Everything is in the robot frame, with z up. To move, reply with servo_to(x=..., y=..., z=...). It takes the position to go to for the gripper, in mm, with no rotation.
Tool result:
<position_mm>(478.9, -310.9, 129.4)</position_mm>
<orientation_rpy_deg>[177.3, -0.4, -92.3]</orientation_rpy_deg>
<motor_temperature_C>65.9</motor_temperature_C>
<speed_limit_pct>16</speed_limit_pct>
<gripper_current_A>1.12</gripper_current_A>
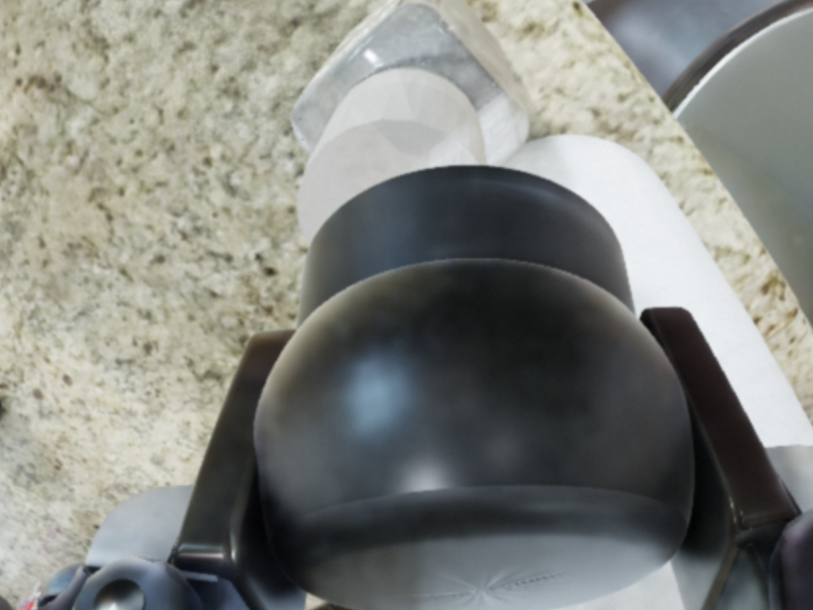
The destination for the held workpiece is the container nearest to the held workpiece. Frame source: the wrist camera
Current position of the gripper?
(478.9, -310.9, 129.4)
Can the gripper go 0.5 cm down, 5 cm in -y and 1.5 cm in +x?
servo_to(x=493.9, y=-360.9, z=124.4)
